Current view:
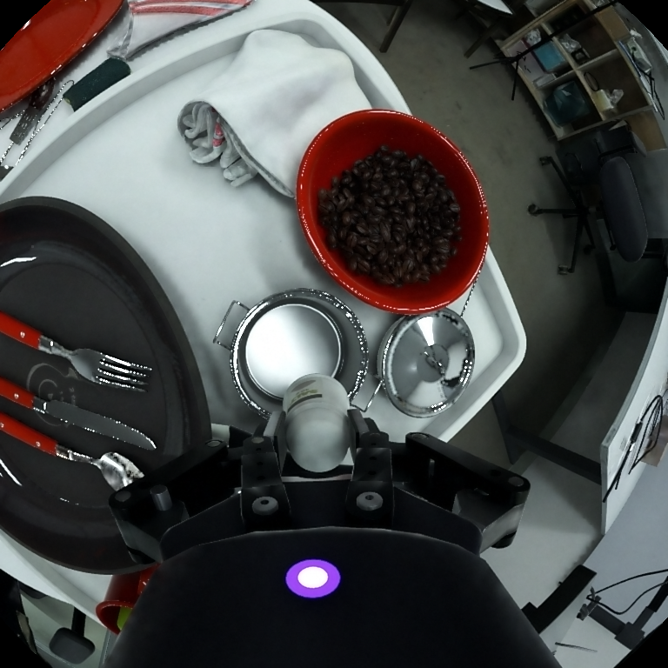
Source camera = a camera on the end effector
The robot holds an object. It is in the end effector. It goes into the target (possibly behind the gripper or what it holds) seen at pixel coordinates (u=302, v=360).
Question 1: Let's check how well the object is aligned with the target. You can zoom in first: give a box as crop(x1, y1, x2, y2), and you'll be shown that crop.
crop(130, 170, 520, 560)
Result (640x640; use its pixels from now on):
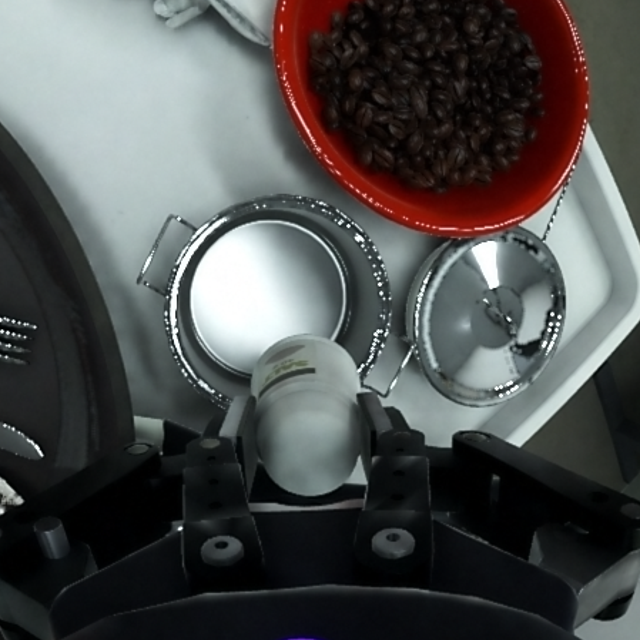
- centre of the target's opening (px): x=283, y=313
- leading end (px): x=305, y=386
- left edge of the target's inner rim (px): x=168, y=318
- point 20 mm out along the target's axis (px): x=293, y=322
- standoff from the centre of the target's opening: 7 mm
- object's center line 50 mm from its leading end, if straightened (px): x=341, y=433
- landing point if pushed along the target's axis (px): x=302, y=381
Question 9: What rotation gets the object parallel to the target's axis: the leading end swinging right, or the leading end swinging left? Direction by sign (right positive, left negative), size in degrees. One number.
-12.5
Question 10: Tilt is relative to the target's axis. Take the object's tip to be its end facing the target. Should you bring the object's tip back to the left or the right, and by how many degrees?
The left, 12.5°
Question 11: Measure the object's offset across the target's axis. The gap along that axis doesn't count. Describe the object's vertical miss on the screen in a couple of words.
Too far down
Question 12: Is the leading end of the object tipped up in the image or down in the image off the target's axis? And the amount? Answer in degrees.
down, 0.8°
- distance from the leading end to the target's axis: 32 mm
